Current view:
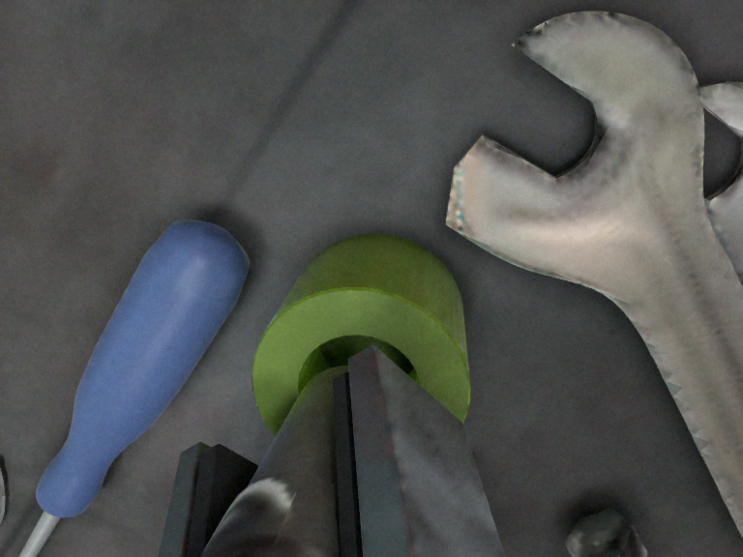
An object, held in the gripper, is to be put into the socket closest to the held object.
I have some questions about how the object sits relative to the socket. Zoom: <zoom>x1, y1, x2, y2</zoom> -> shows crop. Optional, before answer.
<zoom>200, 197, 560, 557</zoom>
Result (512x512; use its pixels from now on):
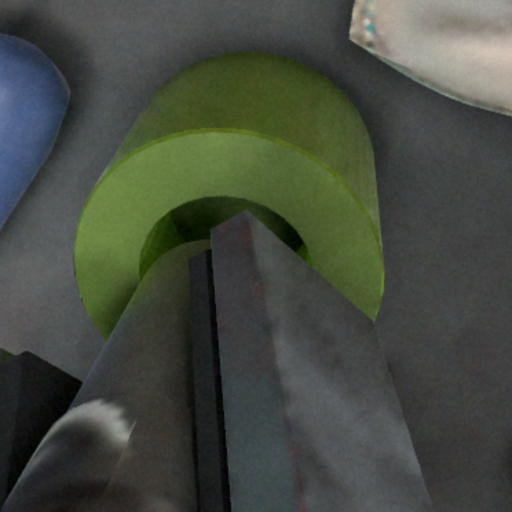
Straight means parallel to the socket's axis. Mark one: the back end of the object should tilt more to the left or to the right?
right
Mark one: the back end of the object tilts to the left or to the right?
left
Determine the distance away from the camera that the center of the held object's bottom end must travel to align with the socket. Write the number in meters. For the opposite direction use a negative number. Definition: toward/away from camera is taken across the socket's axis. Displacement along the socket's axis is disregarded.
-0.0032
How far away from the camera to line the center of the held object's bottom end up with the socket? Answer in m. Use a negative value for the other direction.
-0.0032
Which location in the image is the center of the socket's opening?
(225, 275)
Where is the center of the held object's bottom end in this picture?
(219, 316)
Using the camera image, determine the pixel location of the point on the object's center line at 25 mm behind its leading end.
(164, 462)
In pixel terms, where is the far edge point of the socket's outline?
(208, 347)
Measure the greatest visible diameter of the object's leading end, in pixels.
171 px
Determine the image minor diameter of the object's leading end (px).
144 px
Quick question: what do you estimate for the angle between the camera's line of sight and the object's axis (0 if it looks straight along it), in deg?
34 deg
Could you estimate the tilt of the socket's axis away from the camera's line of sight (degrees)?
32 deg
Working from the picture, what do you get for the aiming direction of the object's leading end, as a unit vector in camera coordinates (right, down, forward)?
[0.18, -0.32, 0.93]
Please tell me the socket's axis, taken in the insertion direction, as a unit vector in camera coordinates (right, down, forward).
[0.11, -0.35, 0.93]
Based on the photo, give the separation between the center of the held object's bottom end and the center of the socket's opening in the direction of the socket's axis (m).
0.0039 m
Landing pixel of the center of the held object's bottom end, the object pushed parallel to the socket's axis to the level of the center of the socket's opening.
(223, 298)
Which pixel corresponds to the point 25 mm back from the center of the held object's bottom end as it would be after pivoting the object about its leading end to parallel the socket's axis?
(183, 471)
